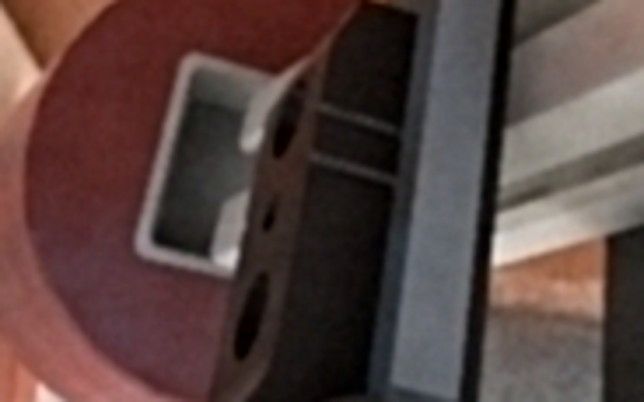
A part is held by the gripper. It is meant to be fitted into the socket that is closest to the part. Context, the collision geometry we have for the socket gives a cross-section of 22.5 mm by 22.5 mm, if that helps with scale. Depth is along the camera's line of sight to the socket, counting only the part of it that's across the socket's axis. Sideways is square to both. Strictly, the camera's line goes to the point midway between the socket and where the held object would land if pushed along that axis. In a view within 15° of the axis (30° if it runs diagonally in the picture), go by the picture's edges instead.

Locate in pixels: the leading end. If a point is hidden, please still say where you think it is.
(314, 195)

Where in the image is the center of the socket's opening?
(258, 174)

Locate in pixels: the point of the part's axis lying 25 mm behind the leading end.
(390, 159)

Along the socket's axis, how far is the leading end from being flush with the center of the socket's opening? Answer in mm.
4.5 mm

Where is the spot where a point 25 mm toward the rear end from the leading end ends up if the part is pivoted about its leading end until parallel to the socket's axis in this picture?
(393, 154)

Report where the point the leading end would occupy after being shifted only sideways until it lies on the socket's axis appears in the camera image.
(270, 167)

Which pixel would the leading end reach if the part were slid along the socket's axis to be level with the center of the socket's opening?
(301, 202)

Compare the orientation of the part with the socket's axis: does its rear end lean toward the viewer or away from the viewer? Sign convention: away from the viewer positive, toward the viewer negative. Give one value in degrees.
-1

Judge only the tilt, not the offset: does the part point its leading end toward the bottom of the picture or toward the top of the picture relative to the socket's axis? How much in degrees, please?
1° up

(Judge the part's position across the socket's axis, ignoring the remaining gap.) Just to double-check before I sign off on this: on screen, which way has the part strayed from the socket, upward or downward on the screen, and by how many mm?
Downward, 5.5 mm

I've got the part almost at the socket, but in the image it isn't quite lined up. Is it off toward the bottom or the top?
bottom

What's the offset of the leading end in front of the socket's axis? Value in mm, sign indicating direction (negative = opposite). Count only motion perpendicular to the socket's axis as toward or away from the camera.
-3.3

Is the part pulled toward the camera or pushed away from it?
pushed
